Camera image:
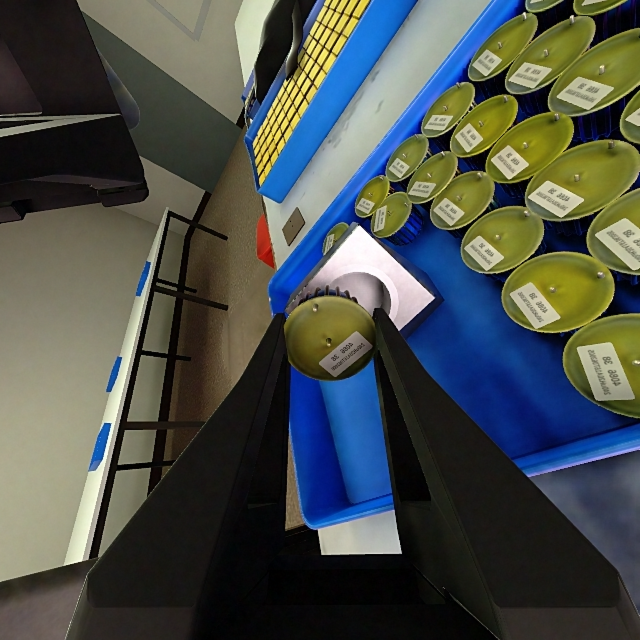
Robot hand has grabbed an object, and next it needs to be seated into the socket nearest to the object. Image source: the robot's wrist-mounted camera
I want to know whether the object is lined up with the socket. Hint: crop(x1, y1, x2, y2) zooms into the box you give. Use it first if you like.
crop(180, 150, 430, 400)
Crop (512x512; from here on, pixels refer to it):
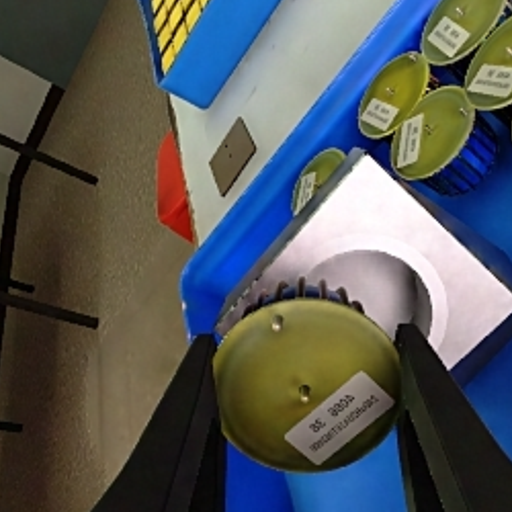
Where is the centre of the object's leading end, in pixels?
x=304, y=337
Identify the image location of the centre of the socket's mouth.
x=360, y=320
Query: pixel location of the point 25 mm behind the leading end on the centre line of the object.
x=306, y=389
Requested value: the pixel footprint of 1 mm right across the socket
4.2
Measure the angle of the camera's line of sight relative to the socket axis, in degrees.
20.4°
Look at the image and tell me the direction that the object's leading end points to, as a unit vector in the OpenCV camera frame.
[0.02, -0.41, 0.91]
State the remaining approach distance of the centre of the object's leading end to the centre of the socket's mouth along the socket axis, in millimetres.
8 mm
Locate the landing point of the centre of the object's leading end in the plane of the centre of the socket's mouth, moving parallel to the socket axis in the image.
x=303, y=324
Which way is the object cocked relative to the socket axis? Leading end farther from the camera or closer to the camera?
closer
